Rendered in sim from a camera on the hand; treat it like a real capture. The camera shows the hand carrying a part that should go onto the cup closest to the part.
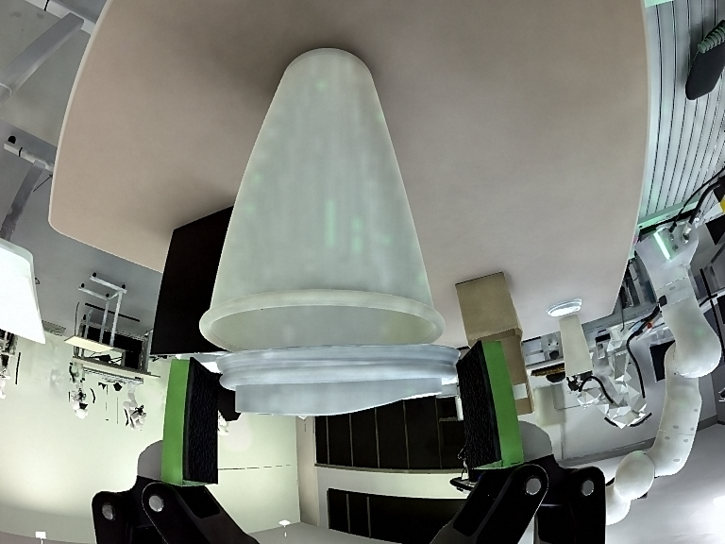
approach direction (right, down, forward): [-0.05, -0.90, 0.43]
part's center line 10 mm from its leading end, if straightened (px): (338, 393)
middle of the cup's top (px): (322, 344)
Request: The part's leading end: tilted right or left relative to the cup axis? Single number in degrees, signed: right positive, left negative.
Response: -0.7
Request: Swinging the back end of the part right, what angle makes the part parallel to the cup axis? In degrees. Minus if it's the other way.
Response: -0.7
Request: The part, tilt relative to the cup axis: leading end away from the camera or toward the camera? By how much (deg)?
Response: toward, 1.4°
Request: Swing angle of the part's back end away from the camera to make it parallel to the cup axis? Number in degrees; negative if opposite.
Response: -1.4
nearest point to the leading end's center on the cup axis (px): (323, 364)
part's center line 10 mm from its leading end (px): (339, 393)
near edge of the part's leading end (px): (341, 342)
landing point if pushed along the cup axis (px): (337, 348)
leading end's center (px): (338, 367)
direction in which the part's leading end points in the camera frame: [-0.06, -0.91, 0.41]
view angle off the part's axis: 82.5°
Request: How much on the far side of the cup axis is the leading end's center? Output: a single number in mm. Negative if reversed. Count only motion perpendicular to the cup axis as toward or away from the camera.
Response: 8
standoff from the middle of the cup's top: 8 mm
